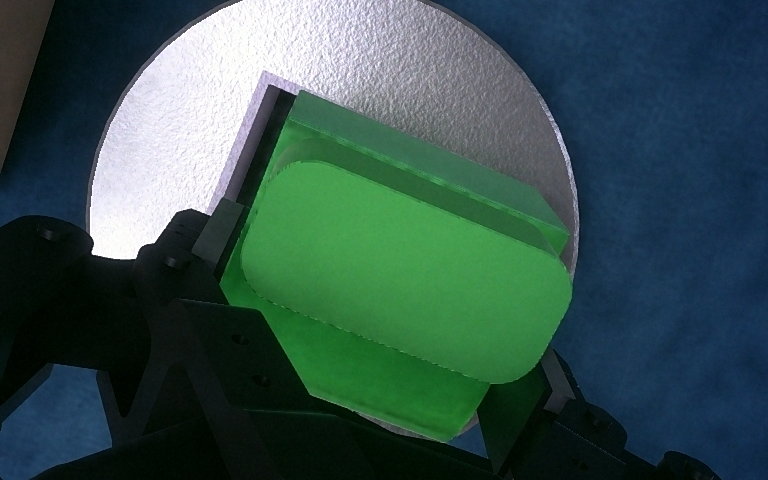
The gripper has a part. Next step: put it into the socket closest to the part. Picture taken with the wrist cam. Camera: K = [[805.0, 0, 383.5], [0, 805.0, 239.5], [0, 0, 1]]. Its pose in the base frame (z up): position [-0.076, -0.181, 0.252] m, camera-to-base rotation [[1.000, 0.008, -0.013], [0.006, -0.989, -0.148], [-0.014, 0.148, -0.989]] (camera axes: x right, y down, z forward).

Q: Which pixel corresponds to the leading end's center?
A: [370, 251]

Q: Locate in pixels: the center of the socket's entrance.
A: [331, 235]

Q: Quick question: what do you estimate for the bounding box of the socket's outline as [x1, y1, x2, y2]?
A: [184, 83, 481, 379]

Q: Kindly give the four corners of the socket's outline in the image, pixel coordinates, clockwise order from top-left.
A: [268, 83], [481, 176], [390, 379], [184, 293]

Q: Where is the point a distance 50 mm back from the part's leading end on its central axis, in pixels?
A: [374, 339]

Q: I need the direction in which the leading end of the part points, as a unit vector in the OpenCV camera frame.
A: [-0.03, -0.33, 0.95]

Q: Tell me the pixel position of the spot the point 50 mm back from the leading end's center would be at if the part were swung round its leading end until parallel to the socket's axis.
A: [362, 294]

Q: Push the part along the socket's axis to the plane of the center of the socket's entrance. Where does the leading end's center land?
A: [373, 238]

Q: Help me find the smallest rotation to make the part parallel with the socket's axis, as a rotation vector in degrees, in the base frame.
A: [-10, -3, 0]

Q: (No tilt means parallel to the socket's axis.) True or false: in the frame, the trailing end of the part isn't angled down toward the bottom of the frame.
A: False

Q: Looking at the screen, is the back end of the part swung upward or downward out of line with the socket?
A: downward

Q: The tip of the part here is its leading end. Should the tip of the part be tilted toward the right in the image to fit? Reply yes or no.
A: yes

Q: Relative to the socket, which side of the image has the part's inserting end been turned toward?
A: Left

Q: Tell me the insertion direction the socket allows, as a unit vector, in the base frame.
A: [0.00, 0.00, -1.00]

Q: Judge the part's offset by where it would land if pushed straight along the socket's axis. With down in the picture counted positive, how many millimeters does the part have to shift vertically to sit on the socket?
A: -0.9 mm

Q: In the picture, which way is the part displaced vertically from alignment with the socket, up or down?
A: Down

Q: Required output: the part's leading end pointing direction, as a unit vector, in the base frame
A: [-0.04, 0.18, -0.98]

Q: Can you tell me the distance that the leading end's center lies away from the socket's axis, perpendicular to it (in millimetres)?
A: 11.8 mm
